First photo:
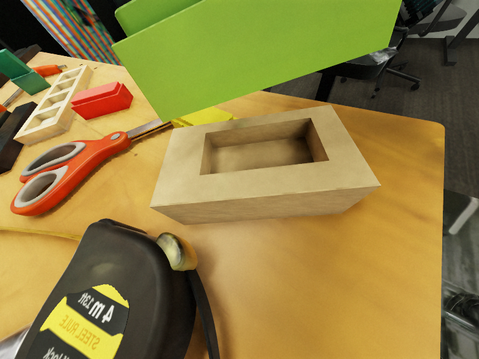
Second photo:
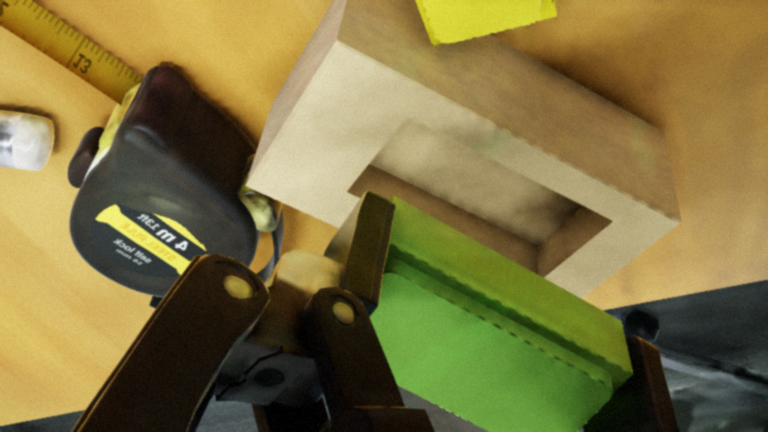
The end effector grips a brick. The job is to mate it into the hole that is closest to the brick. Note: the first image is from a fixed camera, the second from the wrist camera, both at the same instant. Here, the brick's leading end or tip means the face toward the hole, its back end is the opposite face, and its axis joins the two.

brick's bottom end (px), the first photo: [254, 79]
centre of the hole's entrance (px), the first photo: [258, 144]
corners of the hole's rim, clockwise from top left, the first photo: [205, 133], [310, 117], [330, 160], [199, 175]
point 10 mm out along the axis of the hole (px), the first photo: [257, 130]
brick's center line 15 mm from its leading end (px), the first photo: [243, 20]
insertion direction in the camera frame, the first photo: [0.15, 0.51, 0.85]
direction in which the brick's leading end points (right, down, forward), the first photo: [0.28, 0.68, 0.67]
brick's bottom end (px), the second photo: [473, 304]
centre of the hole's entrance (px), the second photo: [479, 206]
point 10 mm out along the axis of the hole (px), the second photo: [477, 233]
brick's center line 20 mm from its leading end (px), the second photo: [472, 358]
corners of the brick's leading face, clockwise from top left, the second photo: [391, 194], [621, 320], [545, 401], [328, 289]
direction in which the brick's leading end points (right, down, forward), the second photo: [0.11, -0.50, 0.86]
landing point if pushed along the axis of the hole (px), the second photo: [477, 206]
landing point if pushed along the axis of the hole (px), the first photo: [258, 145]

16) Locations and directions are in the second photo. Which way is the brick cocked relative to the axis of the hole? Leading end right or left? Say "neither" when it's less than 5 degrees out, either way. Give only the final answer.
neither

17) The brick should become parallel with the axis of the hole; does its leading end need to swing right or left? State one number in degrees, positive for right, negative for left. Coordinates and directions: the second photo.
+1

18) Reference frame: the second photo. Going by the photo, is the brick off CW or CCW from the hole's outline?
It's off 2° CCW.

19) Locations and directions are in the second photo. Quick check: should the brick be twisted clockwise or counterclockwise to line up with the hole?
clockwise

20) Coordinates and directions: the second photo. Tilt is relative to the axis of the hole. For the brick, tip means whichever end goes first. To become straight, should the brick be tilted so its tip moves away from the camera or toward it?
It should be tilted so its tip moves toward the camera.

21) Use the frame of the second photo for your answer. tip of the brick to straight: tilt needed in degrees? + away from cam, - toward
-16°
